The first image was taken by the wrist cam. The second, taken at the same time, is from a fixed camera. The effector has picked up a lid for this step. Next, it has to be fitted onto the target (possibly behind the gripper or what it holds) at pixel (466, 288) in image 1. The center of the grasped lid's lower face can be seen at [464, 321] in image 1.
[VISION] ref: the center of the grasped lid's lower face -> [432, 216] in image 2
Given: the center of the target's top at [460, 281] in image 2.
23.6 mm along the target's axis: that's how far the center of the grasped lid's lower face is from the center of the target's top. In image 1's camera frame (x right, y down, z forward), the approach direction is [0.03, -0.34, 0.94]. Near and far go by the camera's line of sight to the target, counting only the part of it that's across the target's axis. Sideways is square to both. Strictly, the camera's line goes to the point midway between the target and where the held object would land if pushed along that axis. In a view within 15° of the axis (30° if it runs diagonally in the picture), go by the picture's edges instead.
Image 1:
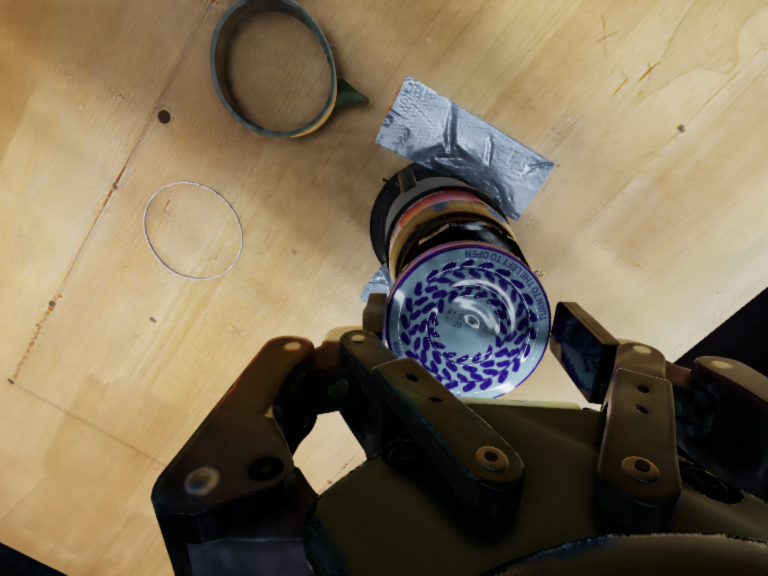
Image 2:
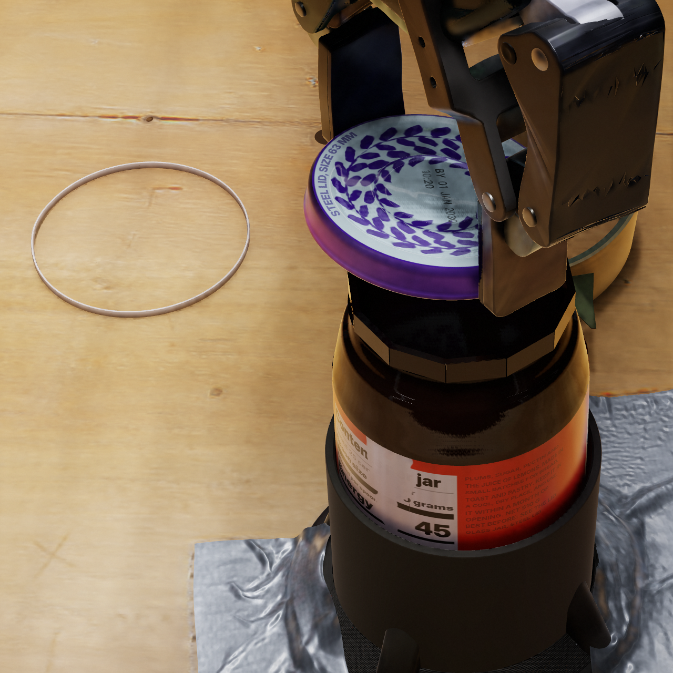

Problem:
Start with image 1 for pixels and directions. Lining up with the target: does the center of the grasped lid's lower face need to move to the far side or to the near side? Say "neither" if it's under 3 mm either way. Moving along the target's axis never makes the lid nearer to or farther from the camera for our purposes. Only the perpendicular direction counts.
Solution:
near side
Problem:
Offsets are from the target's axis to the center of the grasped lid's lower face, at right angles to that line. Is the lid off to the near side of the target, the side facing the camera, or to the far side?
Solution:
far
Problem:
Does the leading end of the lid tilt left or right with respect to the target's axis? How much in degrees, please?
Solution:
4.4° left
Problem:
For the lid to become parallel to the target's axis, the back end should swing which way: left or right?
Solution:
left
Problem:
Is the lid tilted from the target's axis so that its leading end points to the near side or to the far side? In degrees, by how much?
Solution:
8.4° to the far side
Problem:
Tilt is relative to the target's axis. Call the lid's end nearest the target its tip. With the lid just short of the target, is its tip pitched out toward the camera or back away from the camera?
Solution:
Back away from the camera
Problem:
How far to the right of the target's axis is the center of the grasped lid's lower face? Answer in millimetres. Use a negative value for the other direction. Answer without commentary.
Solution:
-6
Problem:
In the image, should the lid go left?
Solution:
No
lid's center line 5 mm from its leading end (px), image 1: [466, 324]
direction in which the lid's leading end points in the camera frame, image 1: [0.02, -0.18, 0.98]
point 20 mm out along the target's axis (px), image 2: [460, 226]
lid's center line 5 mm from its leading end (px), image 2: [434, 201]
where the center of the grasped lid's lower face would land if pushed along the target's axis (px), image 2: [433, 281]
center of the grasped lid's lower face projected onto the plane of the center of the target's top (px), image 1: [456, 300]
